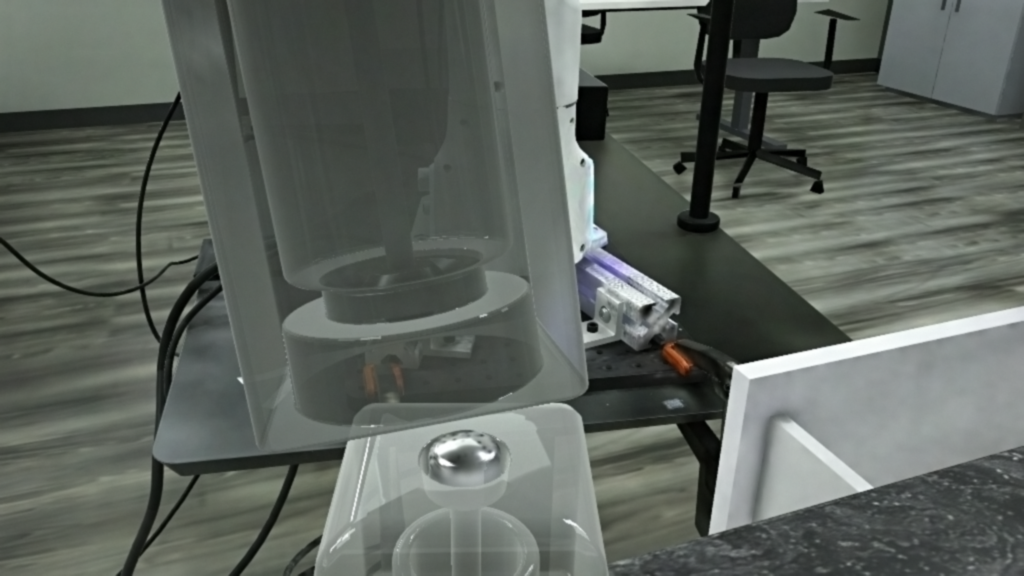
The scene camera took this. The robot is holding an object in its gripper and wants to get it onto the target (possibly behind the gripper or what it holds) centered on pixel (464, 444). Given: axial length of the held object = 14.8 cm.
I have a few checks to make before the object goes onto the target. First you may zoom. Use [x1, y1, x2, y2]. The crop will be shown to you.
[160, 40, 640, 520]
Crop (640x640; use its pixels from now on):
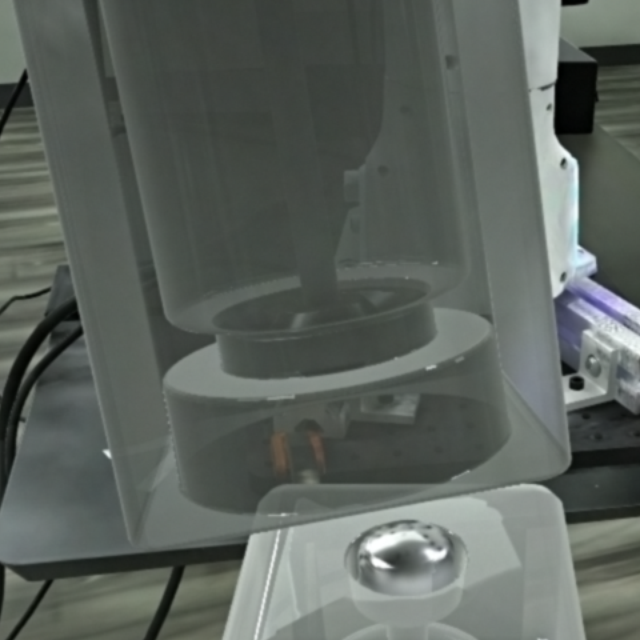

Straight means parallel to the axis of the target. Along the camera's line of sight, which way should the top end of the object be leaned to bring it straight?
Toward the camera

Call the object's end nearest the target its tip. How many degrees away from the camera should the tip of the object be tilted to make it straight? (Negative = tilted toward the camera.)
12.3°

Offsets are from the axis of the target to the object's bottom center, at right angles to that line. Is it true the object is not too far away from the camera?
Yes

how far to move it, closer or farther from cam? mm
farther, 2.4 mm

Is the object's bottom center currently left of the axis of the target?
yes

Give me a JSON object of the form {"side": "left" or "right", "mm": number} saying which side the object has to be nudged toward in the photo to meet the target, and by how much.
{"side": "right", "mm": 7.4}

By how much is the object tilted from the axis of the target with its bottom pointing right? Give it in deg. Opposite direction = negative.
7.2

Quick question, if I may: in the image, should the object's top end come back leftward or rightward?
It should come back 7.2° rightward.
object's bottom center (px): [346, 446]
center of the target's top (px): [406, 538]
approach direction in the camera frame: [-0.01, 0.91, 0.42]
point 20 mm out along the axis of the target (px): [405, 405]
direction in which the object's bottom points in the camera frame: [0.13, 0.96, 0.23]
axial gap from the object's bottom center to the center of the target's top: 15.8 mm
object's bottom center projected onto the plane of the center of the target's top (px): [350, 552]
